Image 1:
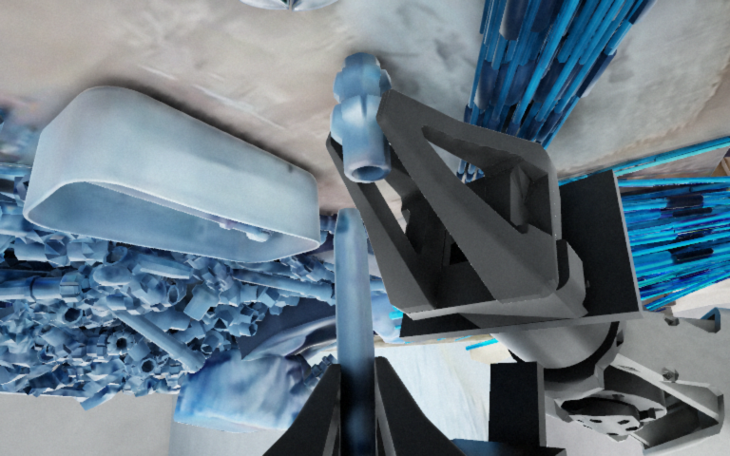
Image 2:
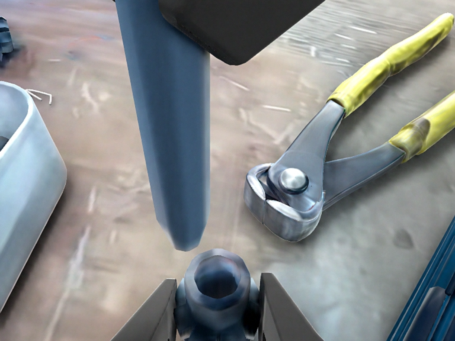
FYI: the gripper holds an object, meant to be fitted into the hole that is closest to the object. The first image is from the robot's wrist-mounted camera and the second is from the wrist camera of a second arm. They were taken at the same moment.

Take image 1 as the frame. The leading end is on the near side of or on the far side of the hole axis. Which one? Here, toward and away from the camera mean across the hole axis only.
Far side
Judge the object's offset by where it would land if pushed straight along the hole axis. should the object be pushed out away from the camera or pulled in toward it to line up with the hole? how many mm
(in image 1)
pulled in toward the camera, 2.5 mm
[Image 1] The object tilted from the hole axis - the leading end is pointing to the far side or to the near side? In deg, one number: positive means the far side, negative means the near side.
1
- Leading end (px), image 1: (348, 211)
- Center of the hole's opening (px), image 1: (368, 173)
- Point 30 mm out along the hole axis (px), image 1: (375, 264)
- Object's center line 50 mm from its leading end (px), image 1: (357, 378)
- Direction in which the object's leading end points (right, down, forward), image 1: [-0.06, -0.94, 0.32]
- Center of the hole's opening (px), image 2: (217, 276)
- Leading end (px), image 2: (185, 237)
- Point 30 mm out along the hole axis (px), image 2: (218, 198)
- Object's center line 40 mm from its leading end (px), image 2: (170, 84)
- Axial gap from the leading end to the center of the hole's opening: 11.7 mm
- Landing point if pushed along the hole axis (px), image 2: (188, 263)
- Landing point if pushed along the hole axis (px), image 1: (346, 178)
